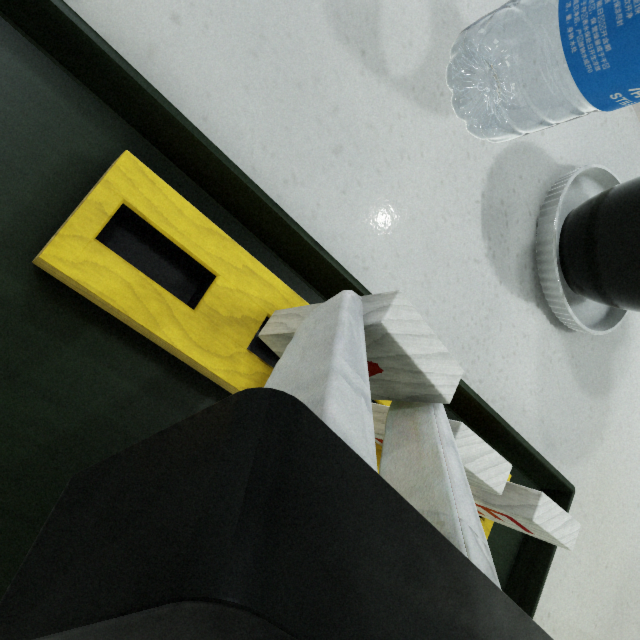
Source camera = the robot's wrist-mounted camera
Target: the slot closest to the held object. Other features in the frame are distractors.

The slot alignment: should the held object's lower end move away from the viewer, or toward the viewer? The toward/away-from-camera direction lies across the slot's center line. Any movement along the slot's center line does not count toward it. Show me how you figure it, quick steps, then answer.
Leading end at (298, 354), slot at (294, 359)
Gap along the axis ≈ 5.4 mm
Pushed straight in, it lands at (289, 353)
Its miss has a component of 5.6 px toward the viewer
Scale that way ≈ 2.39 px/mm
Offset = 5.6 / 2.39 = 2.3 mm
So: Away
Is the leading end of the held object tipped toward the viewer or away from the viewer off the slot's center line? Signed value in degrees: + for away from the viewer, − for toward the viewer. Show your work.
Leading end at (298, 354)
50 mm back along its center line: (409, 349)
If it were straight, that would be at (398, 366)
The difference has a component of 9.7 px away from the viewer
At about 2.71 px/mm, that's 9.7 / 2.71 = 3.6 mm
Its rear end leans asin(3.6 / 50) = 4° that way, so its leading end points toward the viewer
So: -4
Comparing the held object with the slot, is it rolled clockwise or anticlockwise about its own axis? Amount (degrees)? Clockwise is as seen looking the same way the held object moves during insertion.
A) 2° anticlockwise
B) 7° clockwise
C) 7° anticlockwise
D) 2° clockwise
B
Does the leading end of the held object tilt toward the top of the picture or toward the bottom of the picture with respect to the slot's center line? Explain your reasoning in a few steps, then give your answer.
Leading end at (298, 354)
50 mm back along its center line: (409, 349)
If it were straight, that would be at (398, 366)
The difference has a component of 18.4 px toward the top of the picture
At about 3.73 px/mm, that's 18.4 / 3.73 = 4.9 mm
Its rear end leans asin(4.9 / 50) = 6° that way, so its leading end points toward the bottom of the picture
So: Down
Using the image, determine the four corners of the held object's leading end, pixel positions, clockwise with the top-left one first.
(275, 308), (335, 371), (319, 397), (256, 336)
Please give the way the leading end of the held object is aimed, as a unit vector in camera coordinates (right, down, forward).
[-0.64, 0.08, 0.77]
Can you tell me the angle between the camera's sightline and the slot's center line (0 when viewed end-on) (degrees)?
32
